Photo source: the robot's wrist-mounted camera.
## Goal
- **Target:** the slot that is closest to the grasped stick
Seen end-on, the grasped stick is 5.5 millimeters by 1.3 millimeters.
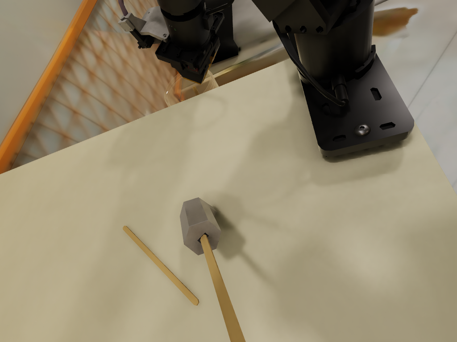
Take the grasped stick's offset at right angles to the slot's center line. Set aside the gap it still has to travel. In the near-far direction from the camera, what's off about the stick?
It's too near the camera.
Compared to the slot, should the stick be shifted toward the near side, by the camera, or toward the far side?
Toward the far side, 2.2 mm.
